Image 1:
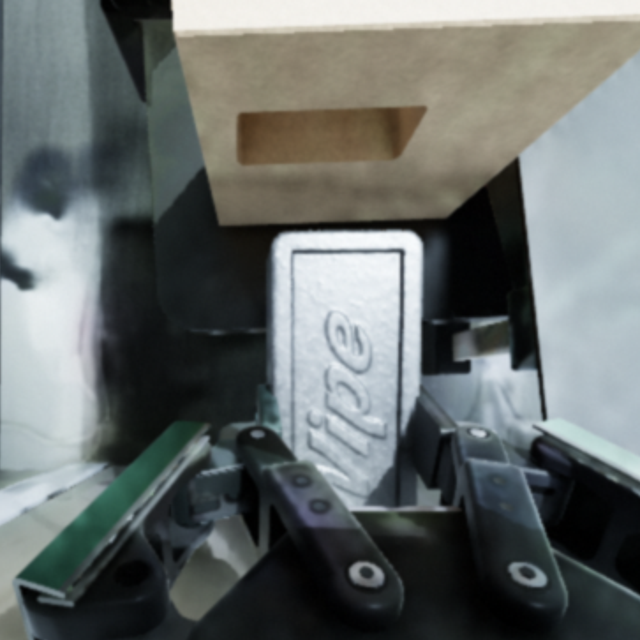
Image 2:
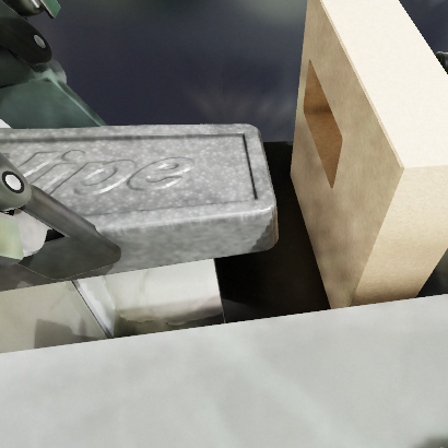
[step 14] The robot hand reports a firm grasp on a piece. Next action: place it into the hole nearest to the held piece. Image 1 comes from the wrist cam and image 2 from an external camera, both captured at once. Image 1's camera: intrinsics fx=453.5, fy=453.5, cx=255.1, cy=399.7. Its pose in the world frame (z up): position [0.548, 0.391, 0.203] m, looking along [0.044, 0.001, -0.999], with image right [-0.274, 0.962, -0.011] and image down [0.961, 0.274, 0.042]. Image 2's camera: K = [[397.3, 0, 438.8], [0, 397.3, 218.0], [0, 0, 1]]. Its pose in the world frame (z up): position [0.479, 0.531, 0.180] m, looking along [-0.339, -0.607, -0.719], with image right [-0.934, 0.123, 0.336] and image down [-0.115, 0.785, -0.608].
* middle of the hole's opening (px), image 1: (324, 138)
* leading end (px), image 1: (339, 238)
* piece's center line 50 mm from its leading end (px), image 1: (338, 378)
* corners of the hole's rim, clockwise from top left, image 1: (233, 112), (432, 105), (397, 160), (237, 165)
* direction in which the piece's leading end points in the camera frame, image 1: [-0.01, -1.00, -0.07]
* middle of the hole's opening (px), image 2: (320, 123)
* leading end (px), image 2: (270, 185)
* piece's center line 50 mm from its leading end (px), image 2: (129, 196)
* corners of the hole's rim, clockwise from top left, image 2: (308, 55), (343, 140), (332, 191), (302, 110)
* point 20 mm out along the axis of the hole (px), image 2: (270, 123)
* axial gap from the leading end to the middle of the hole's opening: 20.7 mm
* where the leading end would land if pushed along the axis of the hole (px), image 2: (318, 181)
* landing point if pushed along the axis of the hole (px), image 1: (337, 179)
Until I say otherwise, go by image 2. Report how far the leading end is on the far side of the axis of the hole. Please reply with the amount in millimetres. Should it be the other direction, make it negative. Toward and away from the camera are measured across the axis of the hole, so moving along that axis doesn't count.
13.2
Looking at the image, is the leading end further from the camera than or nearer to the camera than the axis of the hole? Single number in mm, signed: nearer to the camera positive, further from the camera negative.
-13.2
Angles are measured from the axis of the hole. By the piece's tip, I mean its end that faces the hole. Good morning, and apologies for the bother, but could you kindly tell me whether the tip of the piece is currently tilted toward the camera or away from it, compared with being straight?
Toward
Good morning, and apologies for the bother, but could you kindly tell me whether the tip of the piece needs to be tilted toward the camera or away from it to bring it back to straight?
Away
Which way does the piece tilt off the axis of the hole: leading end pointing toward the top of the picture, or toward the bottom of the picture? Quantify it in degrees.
0°
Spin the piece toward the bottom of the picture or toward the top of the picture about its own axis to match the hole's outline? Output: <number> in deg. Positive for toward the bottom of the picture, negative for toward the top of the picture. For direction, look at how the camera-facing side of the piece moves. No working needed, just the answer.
0
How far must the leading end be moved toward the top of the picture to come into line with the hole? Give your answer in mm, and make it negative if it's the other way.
25.5
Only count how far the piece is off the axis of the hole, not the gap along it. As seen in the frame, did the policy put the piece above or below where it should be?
Below
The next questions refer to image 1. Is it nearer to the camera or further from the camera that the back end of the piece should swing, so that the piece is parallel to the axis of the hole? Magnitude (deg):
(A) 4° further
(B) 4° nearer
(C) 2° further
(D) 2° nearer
D
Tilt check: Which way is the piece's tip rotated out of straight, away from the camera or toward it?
The tip is rotated 2° toward the camera.
